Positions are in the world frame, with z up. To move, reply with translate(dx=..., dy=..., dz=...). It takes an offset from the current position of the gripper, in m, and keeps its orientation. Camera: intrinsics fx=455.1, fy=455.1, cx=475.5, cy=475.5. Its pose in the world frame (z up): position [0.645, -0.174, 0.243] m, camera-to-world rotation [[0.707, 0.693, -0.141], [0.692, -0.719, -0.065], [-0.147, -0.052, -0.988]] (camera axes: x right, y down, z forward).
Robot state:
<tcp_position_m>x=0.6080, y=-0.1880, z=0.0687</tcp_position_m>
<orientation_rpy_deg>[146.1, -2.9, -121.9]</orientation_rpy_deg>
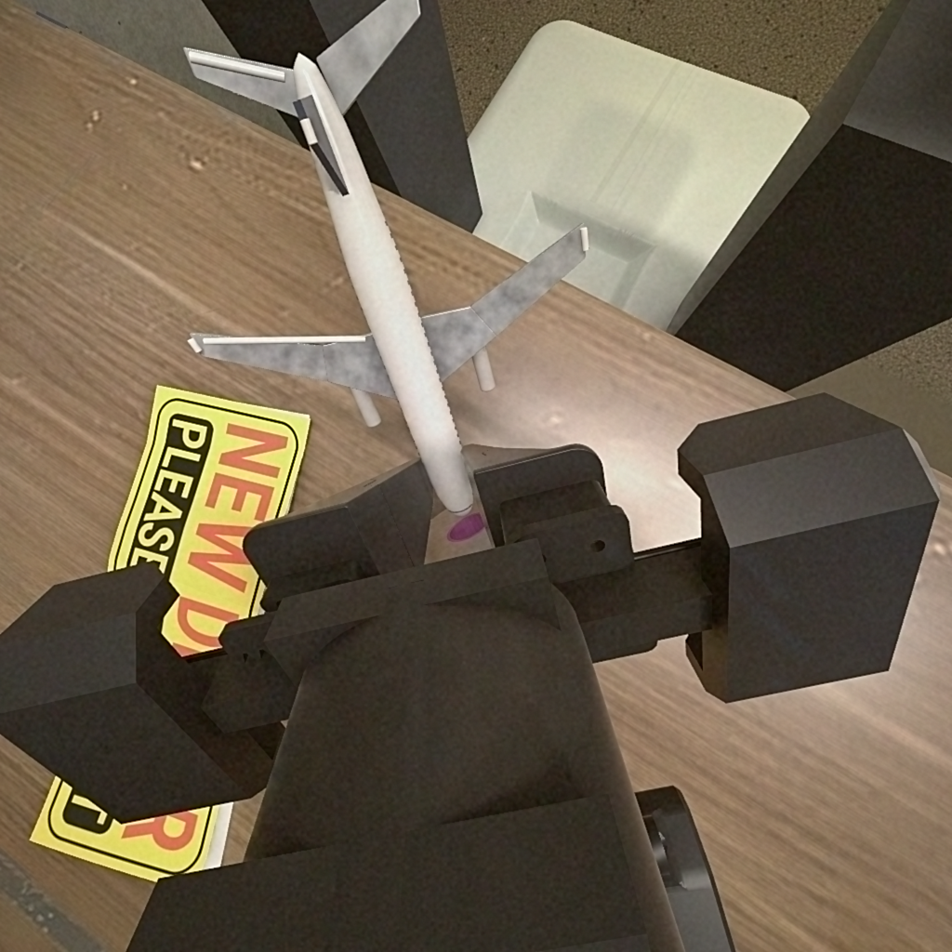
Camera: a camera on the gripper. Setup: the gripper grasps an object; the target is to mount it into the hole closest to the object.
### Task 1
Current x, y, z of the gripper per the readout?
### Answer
x=0.6080, y=-0.1880, z=0.0687

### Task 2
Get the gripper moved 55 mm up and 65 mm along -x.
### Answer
translate(dx=-0.0650, dy=0.0000, dz=0.0550)
